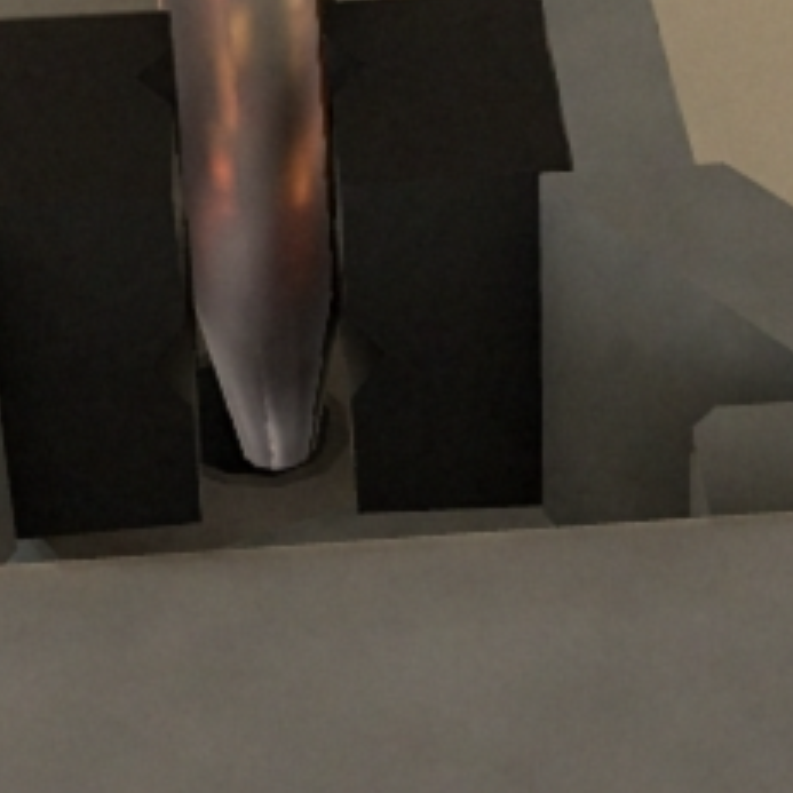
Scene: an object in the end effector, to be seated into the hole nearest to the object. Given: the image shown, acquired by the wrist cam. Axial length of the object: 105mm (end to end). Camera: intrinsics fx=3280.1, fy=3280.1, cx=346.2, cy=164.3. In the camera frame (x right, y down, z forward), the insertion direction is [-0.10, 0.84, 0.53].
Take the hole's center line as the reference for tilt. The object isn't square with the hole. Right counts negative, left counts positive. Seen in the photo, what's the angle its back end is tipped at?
9°
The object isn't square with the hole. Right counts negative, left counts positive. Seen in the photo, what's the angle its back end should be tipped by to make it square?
-9°
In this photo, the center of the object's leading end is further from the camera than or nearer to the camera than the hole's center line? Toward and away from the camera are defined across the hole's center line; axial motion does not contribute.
nearer
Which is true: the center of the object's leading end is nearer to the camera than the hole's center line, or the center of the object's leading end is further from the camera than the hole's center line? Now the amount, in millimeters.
nearer, 9.5 mm
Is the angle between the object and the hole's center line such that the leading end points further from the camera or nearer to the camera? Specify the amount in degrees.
nearer, 3°
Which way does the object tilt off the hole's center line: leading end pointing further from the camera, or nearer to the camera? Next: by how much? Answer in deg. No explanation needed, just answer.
nearer, 3°
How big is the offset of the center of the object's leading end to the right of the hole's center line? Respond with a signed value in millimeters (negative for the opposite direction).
+1.9
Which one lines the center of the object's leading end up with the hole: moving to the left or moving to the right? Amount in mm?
left, 1.9 mm
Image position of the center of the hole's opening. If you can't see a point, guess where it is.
[243, 418]
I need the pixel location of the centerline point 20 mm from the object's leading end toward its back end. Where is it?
[251, 78]
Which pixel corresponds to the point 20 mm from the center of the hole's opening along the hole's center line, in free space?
[278, 85]
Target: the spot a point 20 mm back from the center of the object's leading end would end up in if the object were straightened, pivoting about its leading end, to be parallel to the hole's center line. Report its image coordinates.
[319, 93]
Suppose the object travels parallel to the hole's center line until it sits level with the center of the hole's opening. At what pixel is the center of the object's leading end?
[269, 537]
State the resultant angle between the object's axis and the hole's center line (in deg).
10°
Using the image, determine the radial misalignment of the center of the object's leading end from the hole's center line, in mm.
9.7 mm
